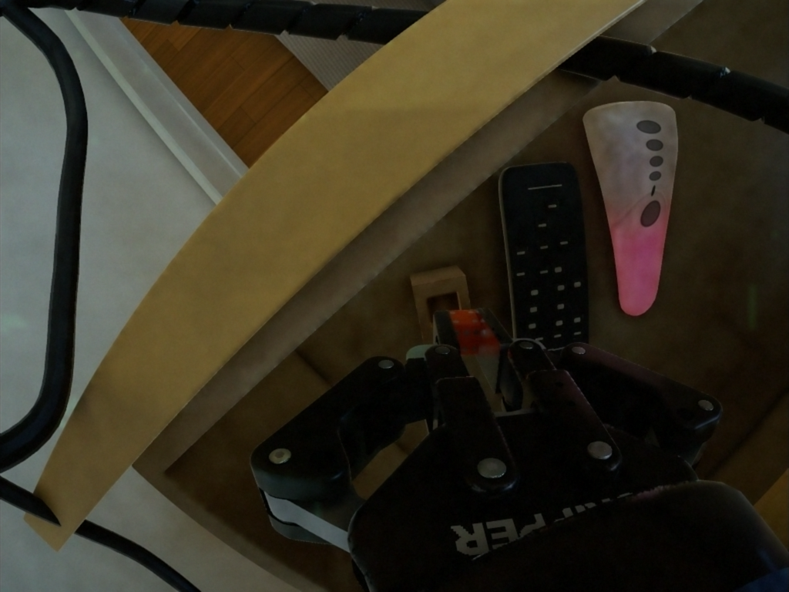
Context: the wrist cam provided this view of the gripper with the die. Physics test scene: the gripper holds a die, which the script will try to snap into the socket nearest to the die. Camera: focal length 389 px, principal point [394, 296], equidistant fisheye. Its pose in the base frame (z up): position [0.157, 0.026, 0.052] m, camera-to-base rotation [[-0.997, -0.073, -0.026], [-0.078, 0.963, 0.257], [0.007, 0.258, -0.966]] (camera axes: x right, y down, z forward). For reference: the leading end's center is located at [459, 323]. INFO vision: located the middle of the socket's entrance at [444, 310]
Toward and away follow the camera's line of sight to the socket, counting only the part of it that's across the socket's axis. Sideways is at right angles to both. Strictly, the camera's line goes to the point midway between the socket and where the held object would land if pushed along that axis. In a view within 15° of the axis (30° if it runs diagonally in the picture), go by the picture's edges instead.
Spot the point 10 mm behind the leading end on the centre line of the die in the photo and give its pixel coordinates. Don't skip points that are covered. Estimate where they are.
[463, 334]
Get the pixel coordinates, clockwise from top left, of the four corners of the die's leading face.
[443, 309], [476, 308], [473, 337], [441, 338]
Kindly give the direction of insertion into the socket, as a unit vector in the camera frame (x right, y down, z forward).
[-0.01, -0.26, 0.97]
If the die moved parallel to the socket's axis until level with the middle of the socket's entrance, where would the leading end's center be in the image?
[450, 307]
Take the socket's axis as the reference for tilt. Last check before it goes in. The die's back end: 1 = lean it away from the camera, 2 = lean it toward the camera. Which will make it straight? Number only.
2
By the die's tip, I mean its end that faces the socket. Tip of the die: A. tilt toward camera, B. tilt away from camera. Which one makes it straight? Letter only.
B
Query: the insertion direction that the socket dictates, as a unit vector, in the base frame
[0.00, 0.00, -1.00]
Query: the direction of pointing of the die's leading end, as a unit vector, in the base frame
[0.05, -0.16, -0.99]
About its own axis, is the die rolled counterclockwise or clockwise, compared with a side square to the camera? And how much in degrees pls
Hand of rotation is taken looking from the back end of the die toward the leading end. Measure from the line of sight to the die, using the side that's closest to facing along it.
22° clockwise
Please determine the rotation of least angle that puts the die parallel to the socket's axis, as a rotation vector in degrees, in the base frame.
[9, 3, 0]
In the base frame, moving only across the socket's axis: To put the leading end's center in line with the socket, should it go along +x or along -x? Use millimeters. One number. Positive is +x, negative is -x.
+3.0
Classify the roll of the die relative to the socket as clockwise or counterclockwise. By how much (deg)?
11° clockwise
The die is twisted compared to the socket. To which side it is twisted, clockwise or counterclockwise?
Clockwise
